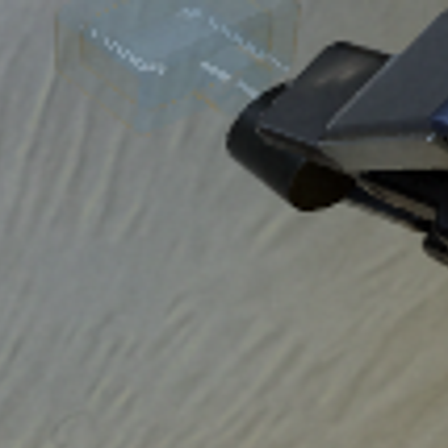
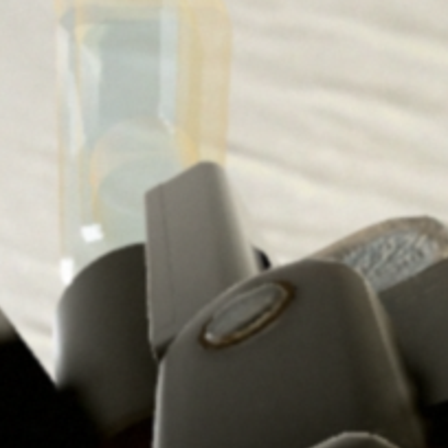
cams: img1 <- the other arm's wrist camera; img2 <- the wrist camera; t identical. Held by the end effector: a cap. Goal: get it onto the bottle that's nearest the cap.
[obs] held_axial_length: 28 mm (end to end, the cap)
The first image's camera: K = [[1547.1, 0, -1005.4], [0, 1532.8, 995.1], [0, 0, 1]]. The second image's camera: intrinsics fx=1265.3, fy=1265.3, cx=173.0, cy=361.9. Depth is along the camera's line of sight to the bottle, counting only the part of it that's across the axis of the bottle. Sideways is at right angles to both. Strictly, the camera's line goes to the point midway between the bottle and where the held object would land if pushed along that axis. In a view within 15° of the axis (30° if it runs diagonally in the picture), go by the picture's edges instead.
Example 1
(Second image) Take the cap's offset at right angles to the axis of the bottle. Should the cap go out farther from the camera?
No

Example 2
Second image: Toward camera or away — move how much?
3.5 mm toward the camera.

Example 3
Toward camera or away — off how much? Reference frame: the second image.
3.5 mm away from the camera.

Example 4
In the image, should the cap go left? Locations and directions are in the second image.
No

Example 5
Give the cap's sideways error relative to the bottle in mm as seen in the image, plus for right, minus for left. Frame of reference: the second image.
-1.5 mm
